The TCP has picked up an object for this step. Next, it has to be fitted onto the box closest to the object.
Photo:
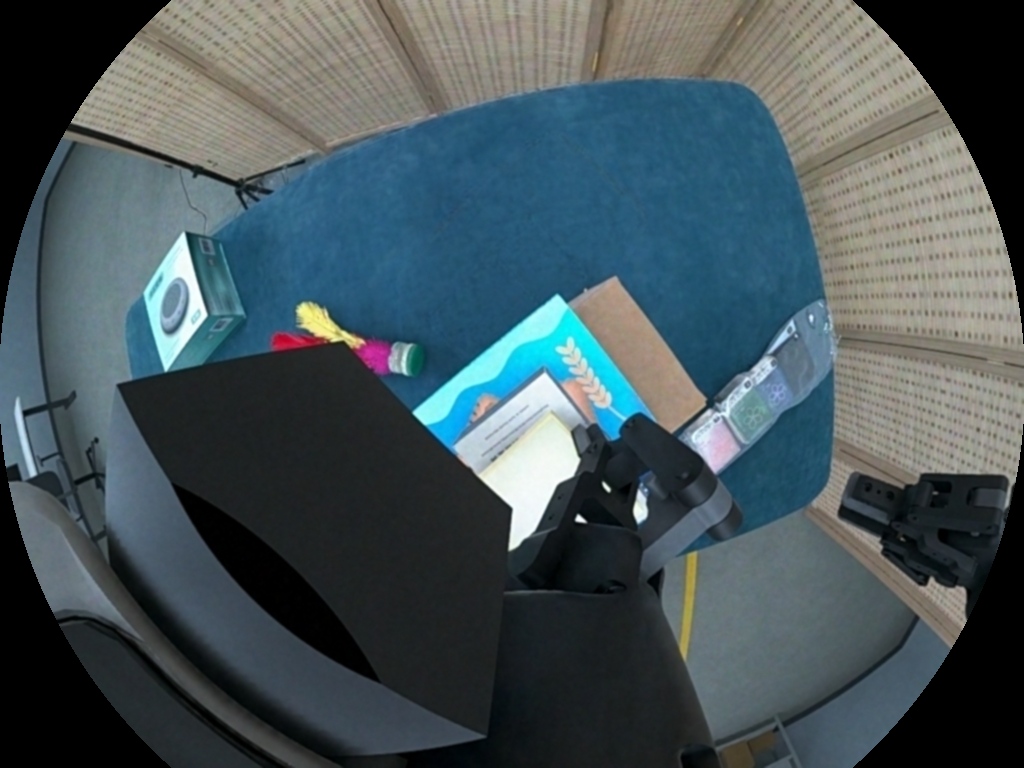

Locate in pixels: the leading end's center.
(550, 495)

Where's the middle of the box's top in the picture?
(559, 483)

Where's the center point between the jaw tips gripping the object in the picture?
(534, 484)

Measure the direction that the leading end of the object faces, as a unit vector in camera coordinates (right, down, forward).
[0.05, -0.18, 0.98]

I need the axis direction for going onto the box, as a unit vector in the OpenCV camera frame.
[0.07, -0.17, 0.98]

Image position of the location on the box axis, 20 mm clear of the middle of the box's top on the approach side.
(561, 499)

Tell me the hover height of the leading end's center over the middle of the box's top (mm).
2.1 mm

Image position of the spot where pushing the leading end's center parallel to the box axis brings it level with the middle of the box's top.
(550, 493)

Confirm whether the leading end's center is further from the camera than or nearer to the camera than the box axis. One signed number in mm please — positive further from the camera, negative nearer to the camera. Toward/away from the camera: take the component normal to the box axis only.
6.4

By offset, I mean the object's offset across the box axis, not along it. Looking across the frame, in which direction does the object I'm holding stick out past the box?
To the left.

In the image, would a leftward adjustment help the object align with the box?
No

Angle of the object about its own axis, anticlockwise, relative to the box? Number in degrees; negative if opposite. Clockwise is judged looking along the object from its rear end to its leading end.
5

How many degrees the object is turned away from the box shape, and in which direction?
5° counterclockwise

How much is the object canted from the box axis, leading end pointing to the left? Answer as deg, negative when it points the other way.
1

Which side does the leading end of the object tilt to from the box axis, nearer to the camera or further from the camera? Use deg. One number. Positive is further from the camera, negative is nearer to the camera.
0
